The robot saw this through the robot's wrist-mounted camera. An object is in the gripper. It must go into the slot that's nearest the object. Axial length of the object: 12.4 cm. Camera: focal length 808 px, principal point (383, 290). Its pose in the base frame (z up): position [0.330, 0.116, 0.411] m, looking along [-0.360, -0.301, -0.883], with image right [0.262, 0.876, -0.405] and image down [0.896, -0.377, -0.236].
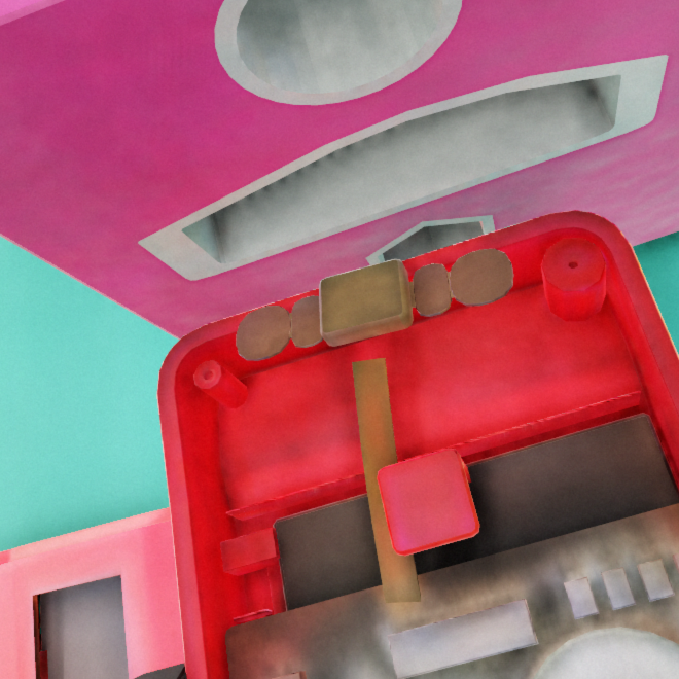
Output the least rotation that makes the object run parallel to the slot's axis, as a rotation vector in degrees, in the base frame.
[0, 7, -1]
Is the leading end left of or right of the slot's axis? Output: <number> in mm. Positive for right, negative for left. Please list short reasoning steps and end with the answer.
Leading end at (380, 283), slot at (400, 168)
Gap along the axis ≈ 15.8 mm
Pushed straight in, it lands at (351, 182)
Its miss has a component of 51.2 px left
Scale that way ≈ 7.15 px/mm
Offset = 51.2 / 7.15 = 7.2 mm
=> -7.2
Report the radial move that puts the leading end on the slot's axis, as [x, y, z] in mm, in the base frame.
[0.0, 6.8, -2.1]
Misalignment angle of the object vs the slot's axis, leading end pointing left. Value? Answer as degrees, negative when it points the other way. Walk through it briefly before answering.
Leading end at (380, 283)
30 mm back along its center line: (437, 504)
If it were straight, that would be at (445, 507)
The difference has a component of 6.4 px left
At about 8.49 px/mm, that's 6.4 / 8.49 = 0.8 mm
Its tail end leans asin(0.8 / 30) = 2° that way, so its leading end points right
=> -2
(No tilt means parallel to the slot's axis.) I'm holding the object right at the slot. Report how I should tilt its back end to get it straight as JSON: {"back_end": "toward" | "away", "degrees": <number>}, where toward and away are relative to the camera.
{"back_end": "away", "degrees": 7}
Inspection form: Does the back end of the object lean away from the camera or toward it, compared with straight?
The back end leans 7° toward the camera.
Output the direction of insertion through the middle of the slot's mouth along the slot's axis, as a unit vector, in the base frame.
[-1.00, 0.00, 0.00]
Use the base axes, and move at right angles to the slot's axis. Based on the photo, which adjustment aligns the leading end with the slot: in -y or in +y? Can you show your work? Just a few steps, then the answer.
Move right ≈ 7.2 mm, along [0.00, 0.96, -0.29]
Move away from the camera ≈ 0.1 mm, along [0.00, -0.29, -0.96]
y: 7.2 × 0.96 + 0.1 × -0.29 = 6.9 mm
=> +y
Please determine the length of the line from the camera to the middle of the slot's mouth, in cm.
11.4 cm
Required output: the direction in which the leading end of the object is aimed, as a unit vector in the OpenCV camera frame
[-0.22, -0.86, 0.47]
